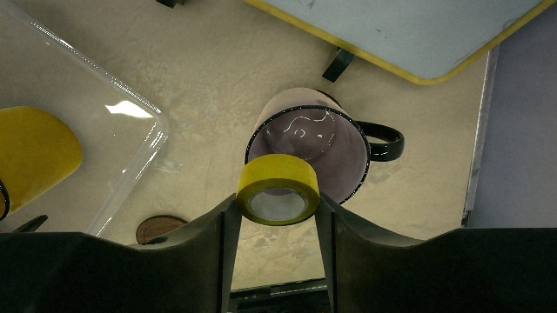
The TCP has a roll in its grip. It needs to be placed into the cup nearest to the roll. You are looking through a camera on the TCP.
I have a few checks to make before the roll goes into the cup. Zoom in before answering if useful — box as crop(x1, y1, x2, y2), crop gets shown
crop(160, 0, 450, 290)
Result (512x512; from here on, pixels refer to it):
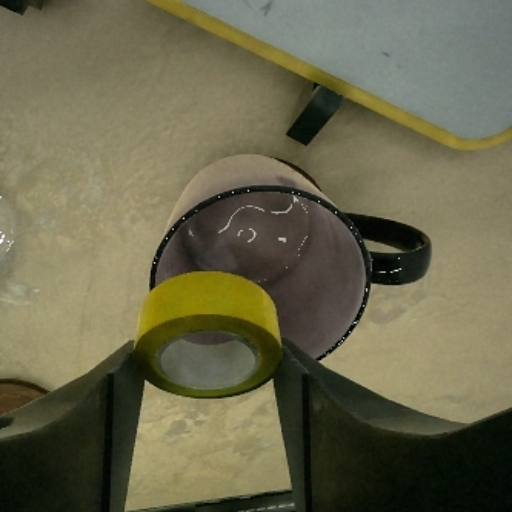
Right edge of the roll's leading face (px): (276, 314)
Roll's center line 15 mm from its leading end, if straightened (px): (207, 345)
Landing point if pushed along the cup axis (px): (208, 284)
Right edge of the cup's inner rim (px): (364, 282)
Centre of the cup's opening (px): (259, 292)

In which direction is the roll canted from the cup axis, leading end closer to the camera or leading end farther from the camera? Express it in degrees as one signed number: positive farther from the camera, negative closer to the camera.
-17.4

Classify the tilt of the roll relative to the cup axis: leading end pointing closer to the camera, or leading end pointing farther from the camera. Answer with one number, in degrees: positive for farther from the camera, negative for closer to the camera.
-17.4

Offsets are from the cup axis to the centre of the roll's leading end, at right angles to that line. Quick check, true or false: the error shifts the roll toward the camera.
True

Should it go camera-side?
No.
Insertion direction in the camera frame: [0.01, -0.45, 0.89]
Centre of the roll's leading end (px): (208, 319)
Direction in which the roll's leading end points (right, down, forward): [0.00, -0.70, 0.72]
